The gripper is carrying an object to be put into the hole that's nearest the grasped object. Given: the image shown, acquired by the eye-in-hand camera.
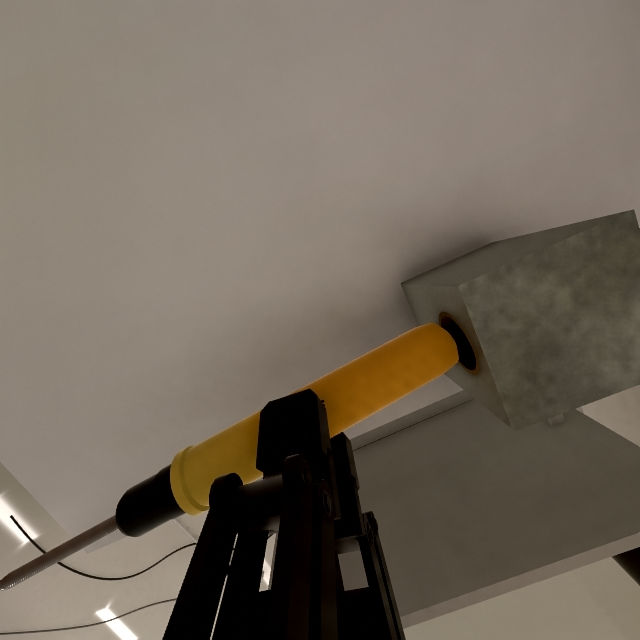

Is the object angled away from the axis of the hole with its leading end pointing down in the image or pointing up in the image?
Up
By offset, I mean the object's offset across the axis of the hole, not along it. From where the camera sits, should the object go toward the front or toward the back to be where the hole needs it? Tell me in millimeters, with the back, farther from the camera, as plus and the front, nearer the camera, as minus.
-2.2 mm
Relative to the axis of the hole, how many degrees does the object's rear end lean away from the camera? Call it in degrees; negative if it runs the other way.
-6.4
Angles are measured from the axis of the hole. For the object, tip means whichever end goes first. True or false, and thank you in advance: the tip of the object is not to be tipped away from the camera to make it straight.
True
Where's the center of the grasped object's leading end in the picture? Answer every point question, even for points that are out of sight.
(446, 340)
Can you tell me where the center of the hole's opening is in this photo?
(457, 342)
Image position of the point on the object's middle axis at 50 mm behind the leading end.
(320, 409)
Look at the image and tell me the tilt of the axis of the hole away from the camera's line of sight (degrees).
72.1°
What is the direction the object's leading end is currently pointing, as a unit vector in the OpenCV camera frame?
[0.88, -0.47, 0.04]
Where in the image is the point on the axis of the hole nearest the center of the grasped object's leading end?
(451, 345)
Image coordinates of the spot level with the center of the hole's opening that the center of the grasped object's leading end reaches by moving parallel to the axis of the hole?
(452, 337)
